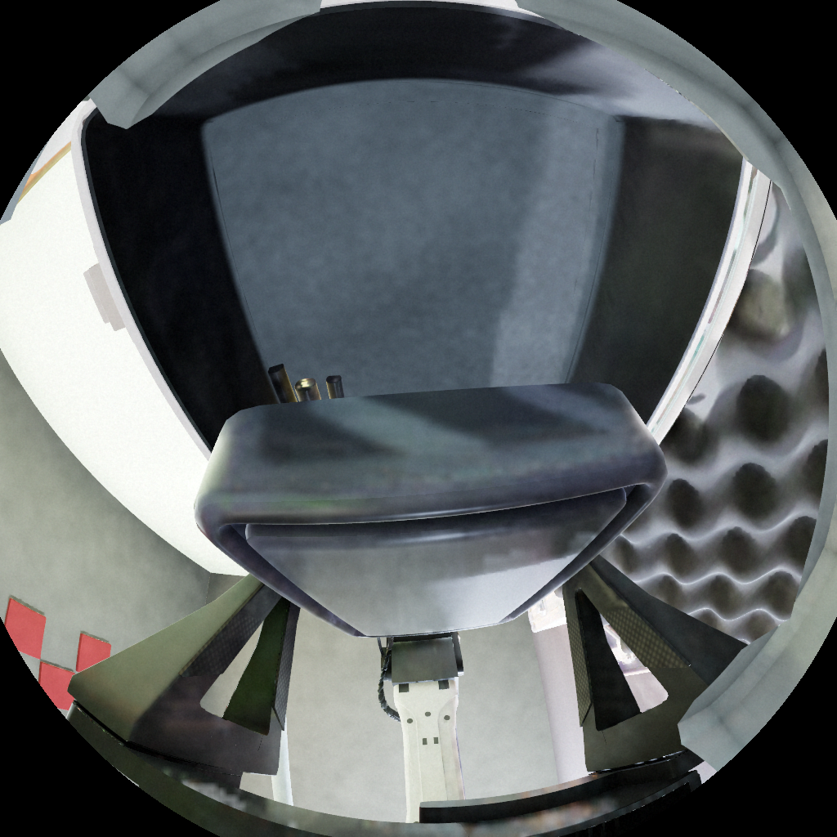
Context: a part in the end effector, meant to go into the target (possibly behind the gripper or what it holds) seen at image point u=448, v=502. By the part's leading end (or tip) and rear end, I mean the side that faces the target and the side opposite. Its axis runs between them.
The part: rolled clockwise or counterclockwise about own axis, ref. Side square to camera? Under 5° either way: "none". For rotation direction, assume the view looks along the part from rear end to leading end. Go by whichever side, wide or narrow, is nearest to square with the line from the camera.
none
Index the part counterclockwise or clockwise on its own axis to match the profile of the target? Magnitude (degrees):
counterclockwise, 1°
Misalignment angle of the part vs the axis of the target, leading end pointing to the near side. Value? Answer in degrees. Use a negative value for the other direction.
-1
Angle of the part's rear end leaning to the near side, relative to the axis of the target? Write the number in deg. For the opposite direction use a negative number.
1
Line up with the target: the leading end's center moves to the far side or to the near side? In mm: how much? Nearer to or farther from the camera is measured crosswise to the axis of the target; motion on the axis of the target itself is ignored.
near side, 7.4 mm
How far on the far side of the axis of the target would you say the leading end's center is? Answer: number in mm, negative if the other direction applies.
7.4
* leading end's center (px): (430, 555)
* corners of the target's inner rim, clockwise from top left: (80, 123), (747, 130), (533, 574), (340, 596)
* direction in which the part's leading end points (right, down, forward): [-0.09, -0.70, 0.71]
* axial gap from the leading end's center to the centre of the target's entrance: 15.9 mm
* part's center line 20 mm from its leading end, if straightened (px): (437, 610)
